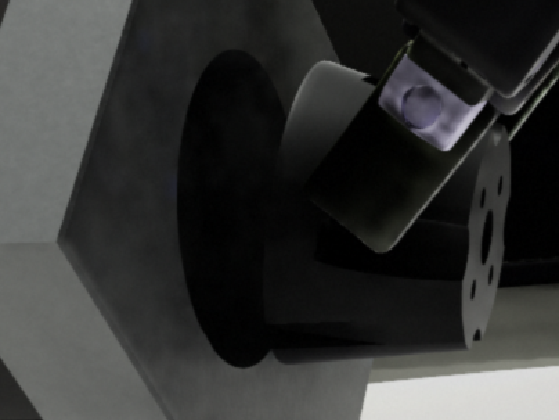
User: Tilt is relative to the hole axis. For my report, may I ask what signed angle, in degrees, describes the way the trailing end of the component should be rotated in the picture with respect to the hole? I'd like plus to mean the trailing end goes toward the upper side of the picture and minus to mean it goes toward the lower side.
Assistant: +9°

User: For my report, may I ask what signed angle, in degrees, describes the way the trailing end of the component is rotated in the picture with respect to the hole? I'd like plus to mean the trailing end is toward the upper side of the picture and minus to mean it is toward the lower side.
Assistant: -9°

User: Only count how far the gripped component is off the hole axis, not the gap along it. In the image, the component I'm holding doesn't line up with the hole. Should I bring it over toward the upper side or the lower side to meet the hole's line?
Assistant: upper

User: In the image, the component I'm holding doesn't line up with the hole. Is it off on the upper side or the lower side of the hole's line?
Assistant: lower

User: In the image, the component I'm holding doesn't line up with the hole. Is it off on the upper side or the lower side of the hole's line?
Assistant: lower

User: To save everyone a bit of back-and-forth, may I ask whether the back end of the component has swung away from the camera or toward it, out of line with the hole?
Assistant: Away

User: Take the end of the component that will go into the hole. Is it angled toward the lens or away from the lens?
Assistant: Toward the lens

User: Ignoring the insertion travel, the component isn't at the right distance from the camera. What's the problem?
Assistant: It's too far from the camera.

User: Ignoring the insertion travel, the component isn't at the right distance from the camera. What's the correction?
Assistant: Bring it closer to the camera.
